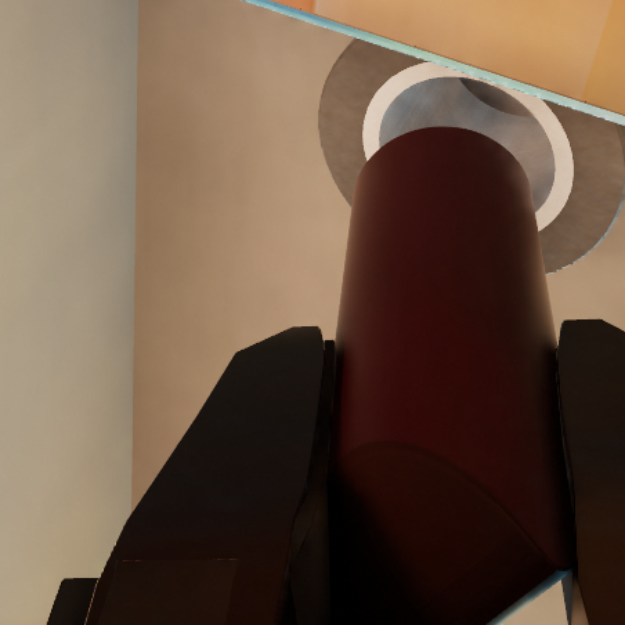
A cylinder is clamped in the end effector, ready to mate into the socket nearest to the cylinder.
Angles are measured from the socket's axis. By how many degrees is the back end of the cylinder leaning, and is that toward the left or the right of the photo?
14°, toward the right.
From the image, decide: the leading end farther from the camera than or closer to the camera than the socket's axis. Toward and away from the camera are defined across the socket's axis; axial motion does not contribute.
Closer
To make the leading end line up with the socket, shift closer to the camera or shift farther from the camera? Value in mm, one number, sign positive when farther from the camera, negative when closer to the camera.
4.4
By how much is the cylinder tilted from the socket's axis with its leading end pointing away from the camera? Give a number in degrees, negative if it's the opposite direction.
12
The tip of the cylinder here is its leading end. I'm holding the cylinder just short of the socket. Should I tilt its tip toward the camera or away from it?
Toward the camera.
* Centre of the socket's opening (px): (464, 156)
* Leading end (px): (442, 203)
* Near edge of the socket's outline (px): (500, 88)
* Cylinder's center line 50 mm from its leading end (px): (447, 442)
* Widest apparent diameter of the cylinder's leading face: 179 px
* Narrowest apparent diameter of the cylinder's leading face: 153 px
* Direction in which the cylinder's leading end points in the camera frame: [0.05, -0.46, 0.89]
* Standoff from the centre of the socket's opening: 18.5 mm
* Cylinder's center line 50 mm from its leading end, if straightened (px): (310, 454)
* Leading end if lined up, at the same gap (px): (430, 221)
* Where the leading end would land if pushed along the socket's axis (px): (475, 138)
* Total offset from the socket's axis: 4.4 mm
